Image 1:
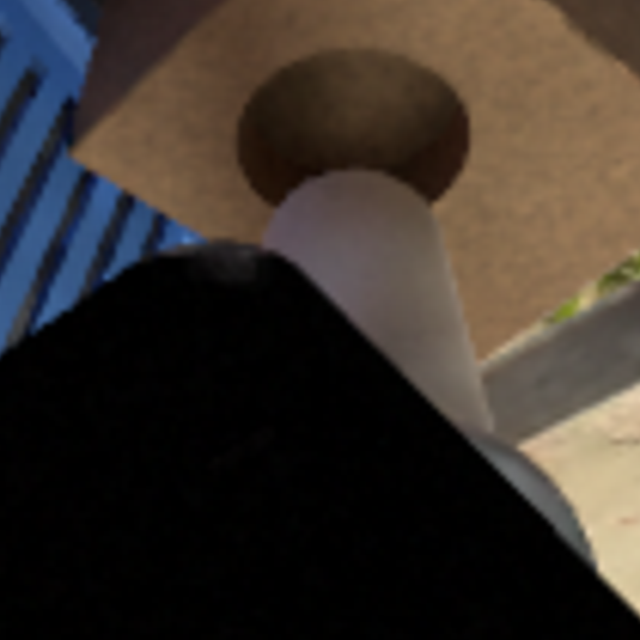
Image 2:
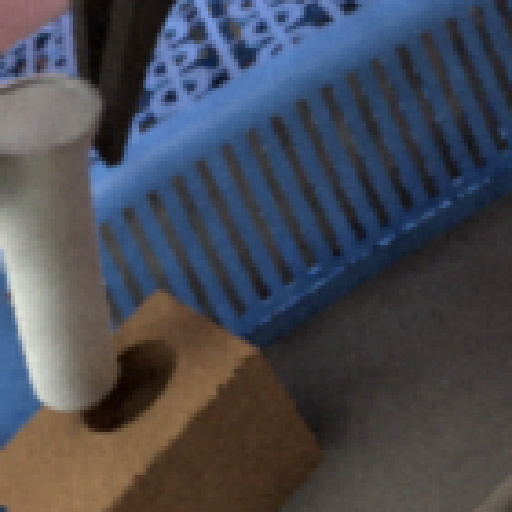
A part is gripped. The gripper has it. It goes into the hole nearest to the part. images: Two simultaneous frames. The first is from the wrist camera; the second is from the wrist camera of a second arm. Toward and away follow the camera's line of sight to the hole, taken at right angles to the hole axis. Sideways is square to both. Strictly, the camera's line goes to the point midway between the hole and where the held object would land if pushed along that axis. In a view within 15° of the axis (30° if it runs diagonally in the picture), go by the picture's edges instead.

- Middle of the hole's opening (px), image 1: [353, 143]
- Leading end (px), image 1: [353, 255]
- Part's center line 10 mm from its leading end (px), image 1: [355, 289]
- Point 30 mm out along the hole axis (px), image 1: [362, 344]
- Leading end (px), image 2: [76, 377]
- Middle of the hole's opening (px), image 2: [128, 384]
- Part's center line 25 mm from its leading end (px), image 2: [57, 286]
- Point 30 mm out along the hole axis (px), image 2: [61, 280]
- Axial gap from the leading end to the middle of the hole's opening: 6.0 mm
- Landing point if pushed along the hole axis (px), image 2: [89, 396]
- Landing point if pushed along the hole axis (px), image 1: [352, 220]

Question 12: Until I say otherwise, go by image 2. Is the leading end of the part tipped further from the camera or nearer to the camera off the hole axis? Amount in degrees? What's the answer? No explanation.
16° further

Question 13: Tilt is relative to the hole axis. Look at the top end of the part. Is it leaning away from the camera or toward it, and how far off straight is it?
Toward the camera, 16 degrees

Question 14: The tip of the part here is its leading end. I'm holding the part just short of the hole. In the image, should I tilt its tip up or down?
Up

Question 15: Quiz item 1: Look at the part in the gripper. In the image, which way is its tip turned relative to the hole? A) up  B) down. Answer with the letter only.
B

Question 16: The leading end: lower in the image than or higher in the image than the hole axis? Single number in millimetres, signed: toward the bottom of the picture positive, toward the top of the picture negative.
9.5

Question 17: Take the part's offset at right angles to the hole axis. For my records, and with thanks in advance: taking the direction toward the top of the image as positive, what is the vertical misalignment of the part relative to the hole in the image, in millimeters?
-9.5 mm

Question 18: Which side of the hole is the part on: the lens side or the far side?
the far side

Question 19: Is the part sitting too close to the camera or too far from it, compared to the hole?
Too far

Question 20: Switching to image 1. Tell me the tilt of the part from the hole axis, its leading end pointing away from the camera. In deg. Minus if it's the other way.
24
